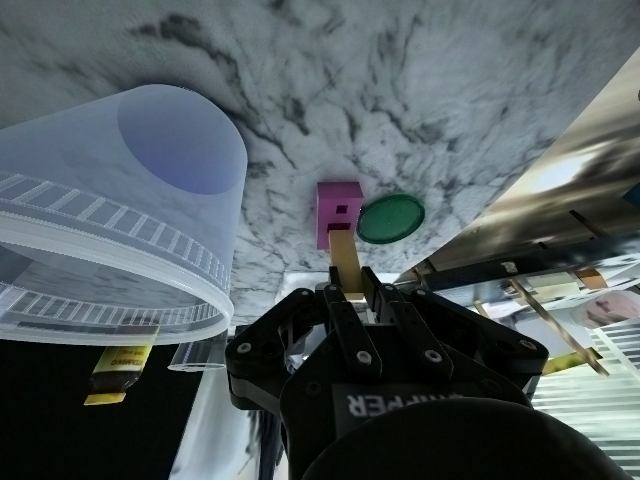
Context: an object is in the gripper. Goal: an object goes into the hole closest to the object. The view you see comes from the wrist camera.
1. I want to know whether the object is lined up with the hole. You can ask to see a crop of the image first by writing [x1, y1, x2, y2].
[280, 200, 410, 330]
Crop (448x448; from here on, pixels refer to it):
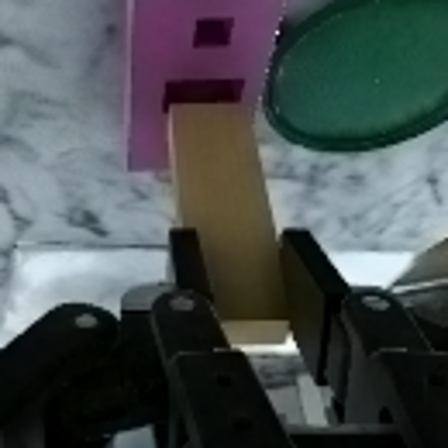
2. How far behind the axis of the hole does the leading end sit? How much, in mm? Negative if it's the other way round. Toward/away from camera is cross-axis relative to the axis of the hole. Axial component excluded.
+1.6
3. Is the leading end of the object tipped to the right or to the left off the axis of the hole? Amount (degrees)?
0.8° right
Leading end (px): [206, 118]
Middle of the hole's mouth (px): [202, 96]
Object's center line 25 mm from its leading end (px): [216, 178]
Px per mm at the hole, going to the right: 3.0
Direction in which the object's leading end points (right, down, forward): [-0.04, -0.75, 0.66]
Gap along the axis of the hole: 8.2 mm
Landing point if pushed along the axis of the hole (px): [203, 99]
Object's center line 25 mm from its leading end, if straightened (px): [218, 181]
